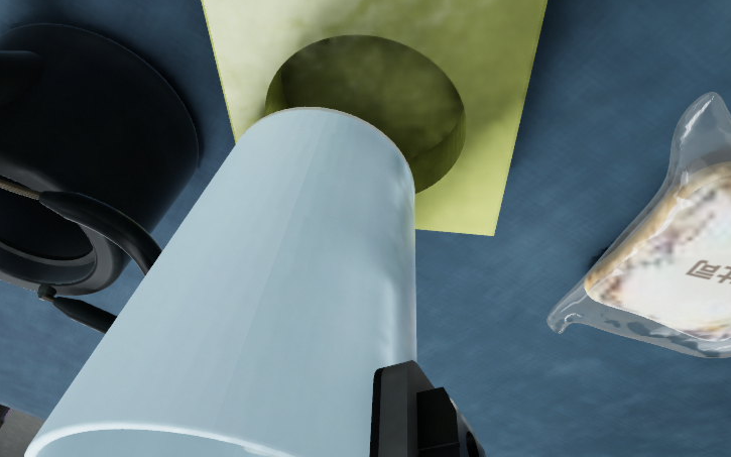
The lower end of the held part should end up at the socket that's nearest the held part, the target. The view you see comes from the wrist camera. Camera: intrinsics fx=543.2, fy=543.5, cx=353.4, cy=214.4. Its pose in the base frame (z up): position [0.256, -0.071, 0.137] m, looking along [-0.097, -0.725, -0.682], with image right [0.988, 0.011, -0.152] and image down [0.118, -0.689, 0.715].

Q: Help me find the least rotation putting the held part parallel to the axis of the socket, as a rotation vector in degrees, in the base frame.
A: [5, -1, 0]

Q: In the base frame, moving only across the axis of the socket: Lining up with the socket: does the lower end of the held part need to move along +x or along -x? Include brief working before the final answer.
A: Move right ≈ 8.6 mm, along [0.98, -0.19, 0.00]
Move farther from the camera ≈ -17.4 mm, along [-0.19, -0.98, 0.00]
x: 8.6 × 0.98 + -17.4 × -0.19 = 11.7 mm
So: +x

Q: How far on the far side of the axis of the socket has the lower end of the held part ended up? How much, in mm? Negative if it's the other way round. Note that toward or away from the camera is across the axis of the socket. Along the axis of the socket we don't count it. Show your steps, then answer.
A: Leading end at (321, 188), socket at (363, 128)
Gap along the axis ≈ 14.5 mm
Pushed straight in, it lands at (329, 160)
Its miss has a component of 39.1 px farther from the camera
Scale that way ≈ 2.25 px/mm
Offset = 39.1 / 2.25 = 17.4 mm
So: 17.4

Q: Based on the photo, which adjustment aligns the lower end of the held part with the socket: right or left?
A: Right

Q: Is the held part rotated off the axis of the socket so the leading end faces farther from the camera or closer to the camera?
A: Farther
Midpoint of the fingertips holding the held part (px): (389, 427)
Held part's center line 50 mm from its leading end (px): (286, 303)
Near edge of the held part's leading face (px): (340, 109)
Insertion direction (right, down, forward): [0.15, -0.72, 0.68]
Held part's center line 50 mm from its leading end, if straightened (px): (286, 312)
